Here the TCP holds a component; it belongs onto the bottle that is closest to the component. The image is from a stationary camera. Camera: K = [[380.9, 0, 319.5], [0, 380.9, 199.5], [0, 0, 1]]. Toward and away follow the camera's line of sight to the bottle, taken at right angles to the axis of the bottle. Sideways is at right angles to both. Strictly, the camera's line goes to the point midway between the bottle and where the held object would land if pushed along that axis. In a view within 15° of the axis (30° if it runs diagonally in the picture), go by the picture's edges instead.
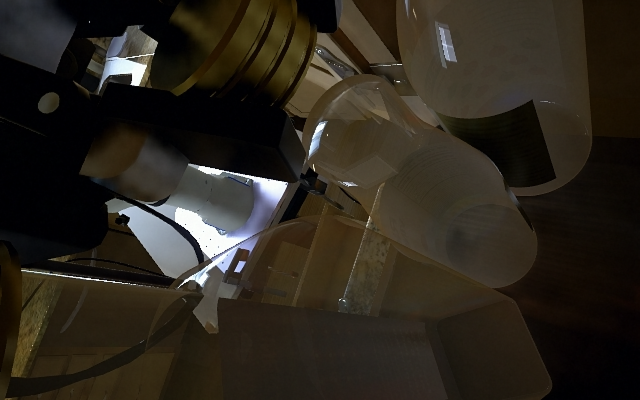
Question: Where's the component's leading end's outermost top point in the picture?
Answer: (305, 8)
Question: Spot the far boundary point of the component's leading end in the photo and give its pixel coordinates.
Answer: (236, 51)
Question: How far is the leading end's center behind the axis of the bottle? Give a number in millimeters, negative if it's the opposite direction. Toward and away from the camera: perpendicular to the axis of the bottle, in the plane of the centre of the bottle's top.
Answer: 4
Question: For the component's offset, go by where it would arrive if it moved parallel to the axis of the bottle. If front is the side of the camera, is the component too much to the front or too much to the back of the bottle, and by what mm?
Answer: Too much to the back, 4 mm.
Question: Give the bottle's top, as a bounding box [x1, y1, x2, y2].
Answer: [301, 74, 398, 178]
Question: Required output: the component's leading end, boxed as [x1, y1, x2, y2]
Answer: [214, 7, 317, 139]
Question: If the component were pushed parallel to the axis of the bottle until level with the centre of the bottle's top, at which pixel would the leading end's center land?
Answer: (332, 128)
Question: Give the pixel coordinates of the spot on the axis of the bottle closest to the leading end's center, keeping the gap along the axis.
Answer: (276, 65)
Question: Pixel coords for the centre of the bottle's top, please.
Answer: (346, 124)
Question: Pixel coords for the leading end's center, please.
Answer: (260, 72)
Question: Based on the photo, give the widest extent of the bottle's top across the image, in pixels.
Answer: 116
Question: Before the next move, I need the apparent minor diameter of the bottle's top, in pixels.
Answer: 83
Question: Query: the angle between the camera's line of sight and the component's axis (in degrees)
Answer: 63
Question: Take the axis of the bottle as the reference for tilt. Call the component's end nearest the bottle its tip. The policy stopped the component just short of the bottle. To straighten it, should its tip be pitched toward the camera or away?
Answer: Its tip should be pitched away from the camera.
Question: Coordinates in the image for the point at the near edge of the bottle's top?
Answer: (382, 153)
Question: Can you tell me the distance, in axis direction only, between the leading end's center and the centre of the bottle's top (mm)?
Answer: 30
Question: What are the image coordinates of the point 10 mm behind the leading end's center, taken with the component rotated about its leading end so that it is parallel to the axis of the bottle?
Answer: (227, 46)
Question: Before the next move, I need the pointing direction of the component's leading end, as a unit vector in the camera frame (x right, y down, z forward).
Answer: [0.63, 0.34, 0.70]
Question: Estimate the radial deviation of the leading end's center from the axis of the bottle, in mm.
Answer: 5
